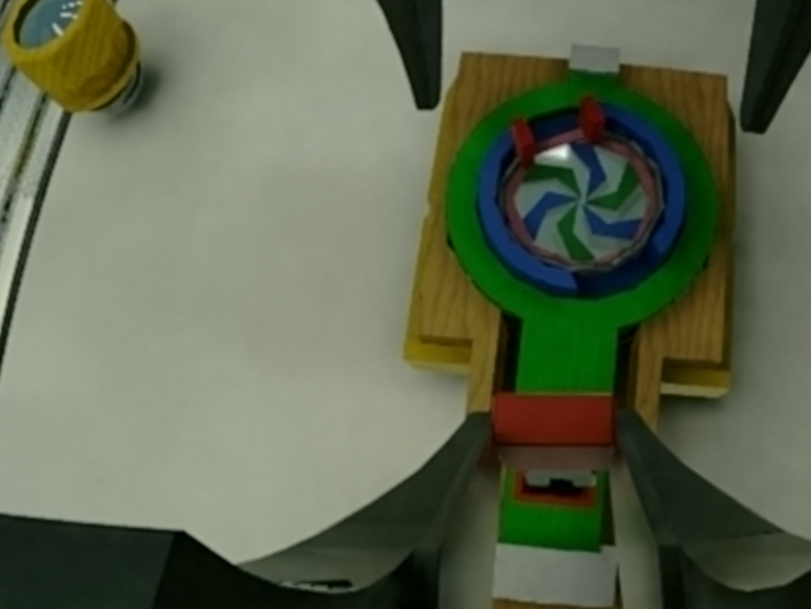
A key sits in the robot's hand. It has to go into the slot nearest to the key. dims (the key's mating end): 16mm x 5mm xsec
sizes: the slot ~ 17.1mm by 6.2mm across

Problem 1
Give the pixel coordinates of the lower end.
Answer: (561, 478)
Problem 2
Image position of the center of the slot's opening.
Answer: (555, 484)
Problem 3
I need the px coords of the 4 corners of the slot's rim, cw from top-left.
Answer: (525, 469), (587, 475), (585, 498), (522, 492)
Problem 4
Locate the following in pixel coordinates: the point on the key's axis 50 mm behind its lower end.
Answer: (554, 421)
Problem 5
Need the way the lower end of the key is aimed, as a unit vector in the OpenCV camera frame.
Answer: [0.03, 0.43, 0.90]
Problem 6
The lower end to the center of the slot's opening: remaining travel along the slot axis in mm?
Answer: Hard to tell from nearly end-on: roughly 19 to 42 mm. A side view would help.
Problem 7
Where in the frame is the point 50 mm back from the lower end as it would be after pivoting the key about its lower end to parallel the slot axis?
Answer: (563, 467)
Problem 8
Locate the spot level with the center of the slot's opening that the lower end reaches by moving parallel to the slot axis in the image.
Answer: (561, 482)
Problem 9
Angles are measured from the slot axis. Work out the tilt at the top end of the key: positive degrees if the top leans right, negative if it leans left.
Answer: -2°
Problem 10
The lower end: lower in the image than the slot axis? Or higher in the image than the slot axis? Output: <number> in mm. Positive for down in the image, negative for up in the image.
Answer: -0.4
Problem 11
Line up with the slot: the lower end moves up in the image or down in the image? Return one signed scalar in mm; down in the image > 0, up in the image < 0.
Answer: +0.4
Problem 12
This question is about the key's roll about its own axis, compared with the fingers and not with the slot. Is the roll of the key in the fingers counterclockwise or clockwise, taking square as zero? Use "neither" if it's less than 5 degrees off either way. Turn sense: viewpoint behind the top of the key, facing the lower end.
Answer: neither
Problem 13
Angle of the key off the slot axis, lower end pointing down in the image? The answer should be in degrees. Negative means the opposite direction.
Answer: +9
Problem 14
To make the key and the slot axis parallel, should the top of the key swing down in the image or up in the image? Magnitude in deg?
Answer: down, 9 degrees
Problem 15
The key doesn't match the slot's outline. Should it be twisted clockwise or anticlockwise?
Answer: clockwise
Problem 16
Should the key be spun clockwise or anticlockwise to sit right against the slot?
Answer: clockwise
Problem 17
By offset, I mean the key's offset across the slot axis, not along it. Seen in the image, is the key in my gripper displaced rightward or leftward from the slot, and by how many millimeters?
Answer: Rightward, 1.6 mm
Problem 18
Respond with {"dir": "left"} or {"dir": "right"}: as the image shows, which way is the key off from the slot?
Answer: {"dir": "right"}
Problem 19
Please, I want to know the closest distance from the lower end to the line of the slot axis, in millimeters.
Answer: 1.6 mm
